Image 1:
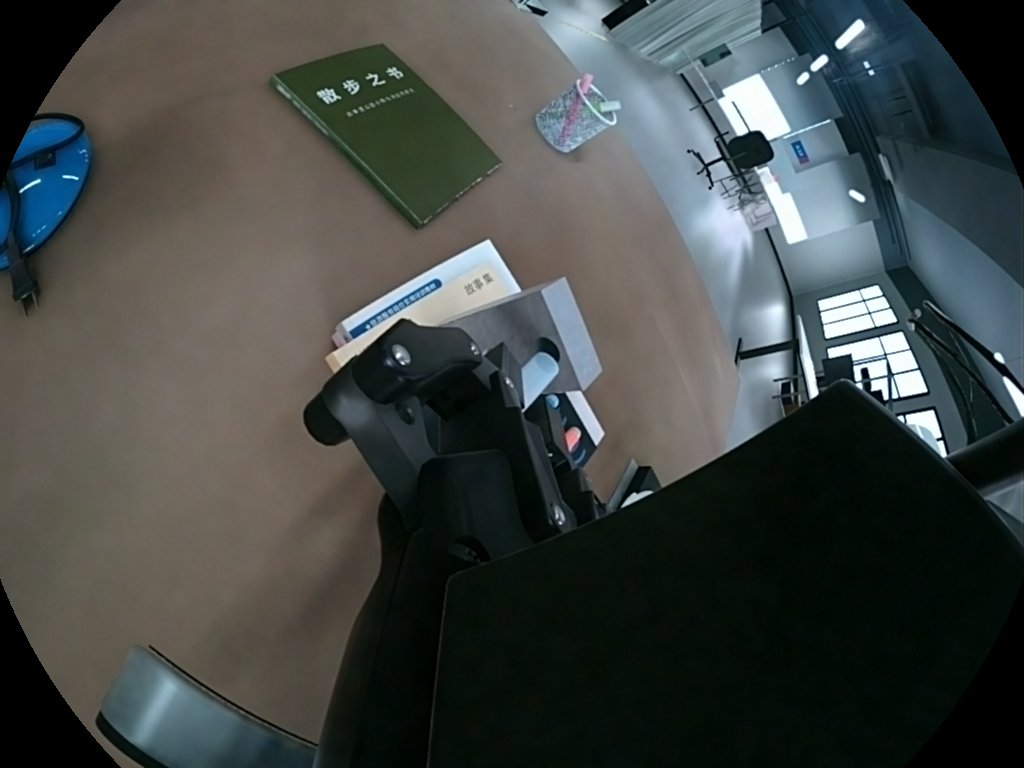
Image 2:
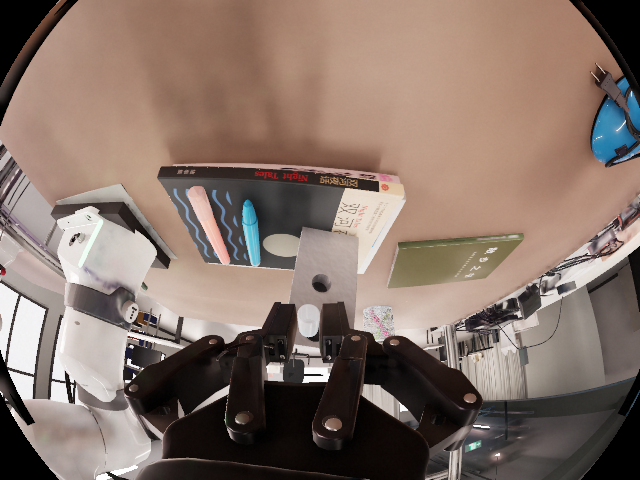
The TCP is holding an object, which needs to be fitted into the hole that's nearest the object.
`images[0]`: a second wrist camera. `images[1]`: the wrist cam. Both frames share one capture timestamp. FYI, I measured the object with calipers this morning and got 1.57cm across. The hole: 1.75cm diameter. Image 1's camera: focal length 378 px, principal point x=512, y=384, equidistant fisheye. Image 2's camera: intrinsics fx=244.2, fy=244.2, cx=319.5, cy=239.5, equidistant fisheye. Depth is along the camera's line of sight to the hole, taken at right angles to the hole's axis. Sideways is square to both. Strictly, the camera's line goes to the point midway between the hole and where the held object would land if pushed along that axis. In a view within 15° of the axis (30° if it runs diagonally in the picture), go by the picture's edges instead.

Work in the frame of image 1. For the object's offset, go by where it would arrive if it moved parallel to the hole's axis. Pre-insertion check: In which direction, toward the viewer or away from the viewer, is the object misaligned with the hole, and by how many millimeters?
Away from the viewer, 3.7 mm
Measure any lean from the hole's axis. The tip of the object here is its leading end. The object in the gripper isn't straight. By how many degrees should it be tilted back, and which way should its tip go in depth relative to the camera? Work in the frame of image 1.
8.3°, tip away from the camera
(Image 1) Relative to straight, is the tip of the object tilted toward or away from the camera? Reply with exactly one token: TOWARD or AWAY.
TOWARD
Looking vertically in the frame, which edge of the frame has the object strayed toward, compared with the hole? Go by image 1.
The bottom edge
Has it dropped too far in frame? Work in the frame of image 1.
Yes
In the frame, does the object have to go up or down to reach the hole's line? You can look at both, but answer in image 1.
It has to go up in the frame.
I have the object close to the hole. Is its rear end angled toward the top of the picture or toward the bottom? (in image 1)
Bottom
